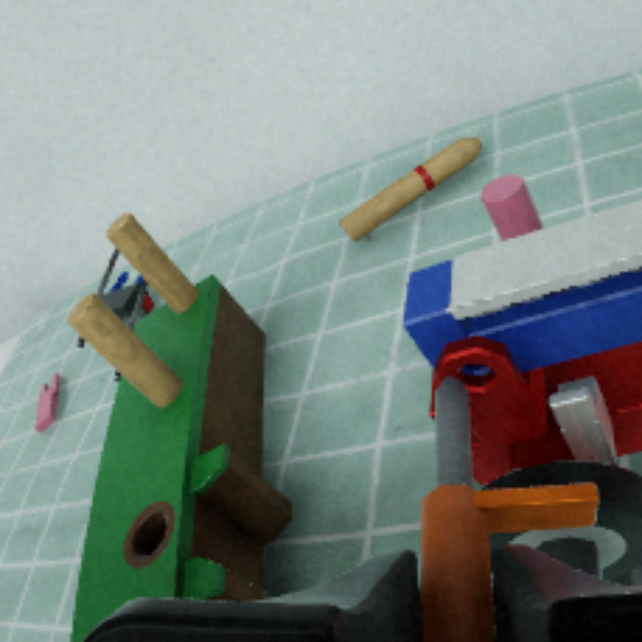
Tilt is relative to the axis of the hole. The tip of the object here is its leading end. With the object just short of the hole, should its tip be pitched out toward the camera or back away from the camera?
Out toward the camera
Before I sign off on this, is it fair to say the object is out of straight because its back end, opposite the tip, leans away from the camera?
No
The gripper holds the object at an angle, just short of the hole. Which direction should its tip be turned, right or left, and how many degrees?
Right, 3 degrees
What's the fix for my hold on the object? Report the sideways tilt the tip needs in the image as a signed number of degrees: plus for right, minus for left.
3°
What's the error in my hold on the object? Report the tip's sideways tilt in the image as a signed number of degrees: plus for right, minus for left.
-3°
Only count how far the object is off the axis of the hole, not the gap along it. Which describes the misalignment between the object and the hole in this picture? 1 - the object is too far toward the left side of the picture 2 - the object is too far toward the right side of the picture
1
